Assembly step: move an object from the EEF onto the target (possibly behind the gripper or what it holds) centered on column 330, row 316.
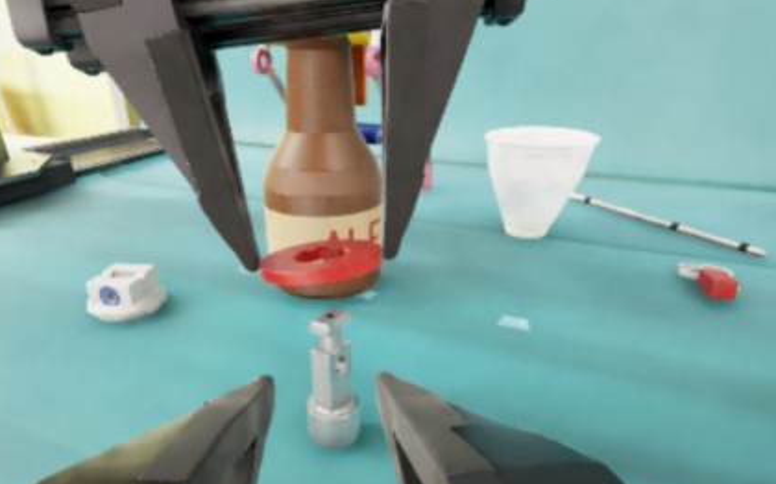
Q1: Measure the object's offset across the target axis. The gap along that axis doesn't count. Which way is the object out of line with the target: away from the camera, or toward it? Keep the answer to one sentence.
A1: It is out of line away from the camera.

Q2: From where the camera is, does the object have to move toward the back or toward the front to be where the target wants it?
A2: front

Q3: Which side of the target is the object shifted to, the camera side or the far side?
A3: The far side, 2.2 mm.

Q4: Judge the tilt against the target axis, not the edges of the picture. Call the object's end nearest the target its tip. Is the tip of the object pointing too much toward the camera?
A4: Yes

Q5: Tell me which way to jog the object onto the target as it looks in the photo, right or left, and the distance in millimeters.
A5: Right, 2.3 millimeters

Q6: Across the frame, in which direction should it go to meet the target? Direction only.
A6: right

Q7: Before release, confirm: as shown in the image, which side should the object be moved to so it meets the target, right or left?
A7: Right

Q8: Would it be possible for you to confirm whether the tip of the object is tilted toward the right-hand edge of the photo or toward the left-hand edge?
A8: It is tilted toward the right-hand edge.

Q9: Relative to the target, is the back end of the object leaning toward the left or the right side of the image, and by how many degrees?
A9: Toward the left side, 5.3 degrees
